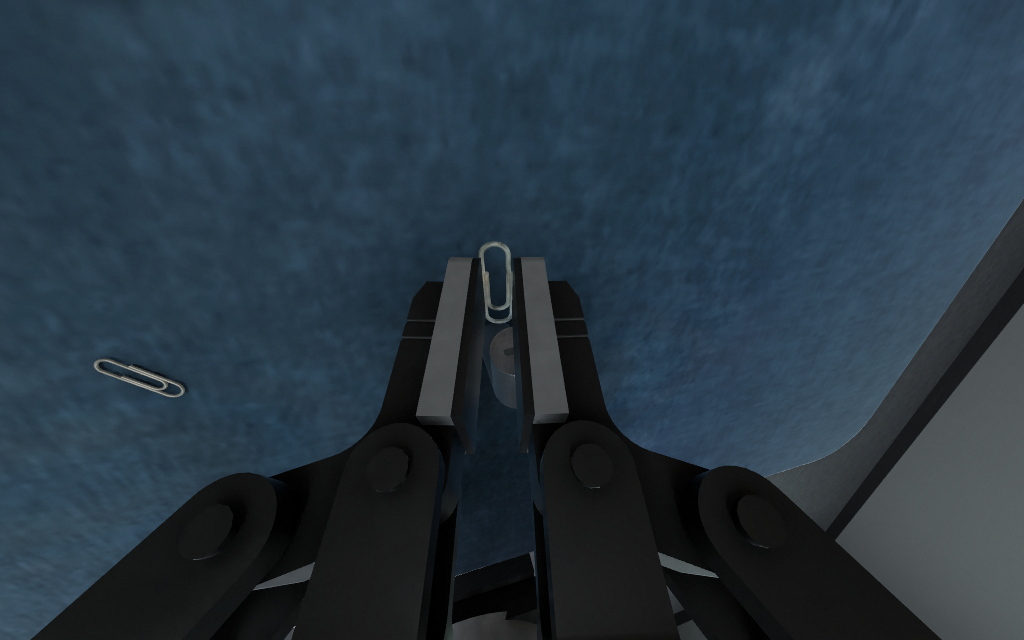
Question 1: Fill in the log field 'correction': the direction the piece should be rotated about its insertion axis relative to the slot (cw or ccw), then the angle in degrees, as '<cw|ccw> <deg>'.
ccw 15
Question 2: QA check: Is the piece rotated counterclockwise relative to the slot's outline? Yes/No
No
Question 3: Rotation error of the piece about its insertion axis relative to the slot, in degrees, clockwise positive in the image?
+15
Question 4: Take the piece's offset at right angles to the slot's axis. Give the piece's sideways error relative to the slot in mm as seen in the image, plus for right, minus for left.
-5.7 mm
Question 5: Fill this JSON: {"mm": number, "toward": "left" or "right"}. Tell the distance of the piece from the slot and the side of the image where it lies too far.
{"mm": 5.7, "toward": "left"}
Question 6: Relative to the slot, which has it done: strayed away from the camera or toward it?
away
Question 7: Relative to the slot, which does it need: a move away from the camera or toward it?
toward
